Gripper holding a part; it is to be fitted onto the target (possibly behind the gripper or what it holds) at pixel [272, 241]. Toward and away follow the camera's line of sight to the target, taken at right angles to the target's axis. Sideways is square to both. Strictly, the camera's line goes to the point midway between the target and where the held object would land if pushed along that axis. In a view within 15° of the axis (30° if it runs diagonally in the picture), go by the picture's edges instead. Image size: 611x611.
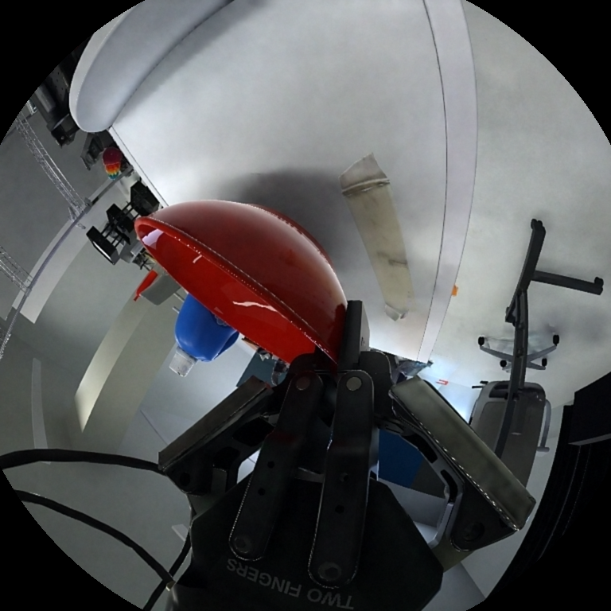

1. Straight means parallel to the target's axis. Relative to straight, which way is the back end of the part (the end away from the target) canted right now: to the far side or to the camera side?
Far side
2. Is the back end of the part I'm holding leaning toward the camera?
No.
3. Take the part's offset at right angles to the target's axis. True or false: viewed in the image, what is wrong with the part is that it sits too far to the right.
True
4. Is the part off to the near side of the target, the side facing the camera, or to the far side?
near
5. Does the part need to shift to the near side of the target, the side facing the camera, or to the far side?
far
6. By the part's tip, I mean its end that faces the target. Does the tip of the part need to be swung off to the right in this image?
No.
